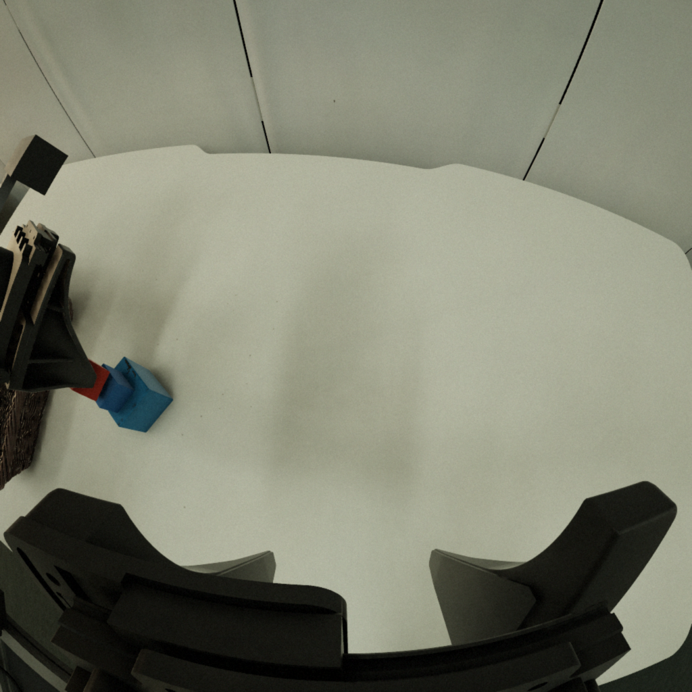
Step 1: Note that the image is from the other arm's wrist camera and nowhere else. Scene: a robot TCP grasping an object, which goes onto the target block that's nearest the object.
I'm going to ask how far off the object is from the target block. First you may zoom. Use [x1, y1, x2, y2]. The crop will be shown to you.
[60, 320, 160, 420]
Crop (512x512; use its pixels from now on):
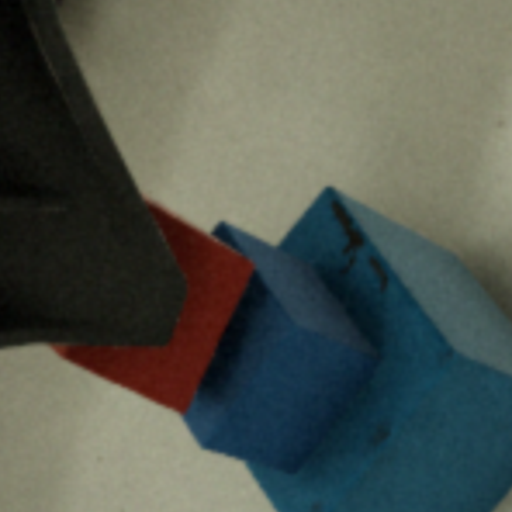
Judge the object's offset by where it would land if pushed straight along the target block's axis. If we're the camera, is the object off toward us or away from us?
away from us
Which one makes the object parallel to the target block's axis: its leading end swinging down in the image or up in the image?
Up
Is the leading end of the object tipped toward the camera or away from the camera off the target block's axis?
Toward
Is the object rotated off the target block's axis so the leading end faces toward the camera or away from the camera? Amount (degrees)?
Toward, 9°
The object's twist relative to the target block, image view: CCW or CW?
CCW
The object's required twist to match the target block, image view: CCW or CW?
CW
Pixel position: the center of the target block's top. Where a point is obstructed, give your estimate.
(208,331)
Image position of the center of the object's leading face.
(182,313)
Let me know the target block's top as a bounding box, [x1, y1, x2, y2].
[128, 217, 294, 450]
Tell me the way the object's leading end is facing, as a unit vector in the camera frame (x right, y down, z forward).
[0.16, 0.42, 0.89]
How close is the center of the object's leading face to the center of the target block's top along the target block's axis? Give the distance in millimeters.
5.0 mm
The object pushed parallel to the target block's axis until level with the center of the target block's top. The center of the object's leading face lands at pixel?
(199,320)
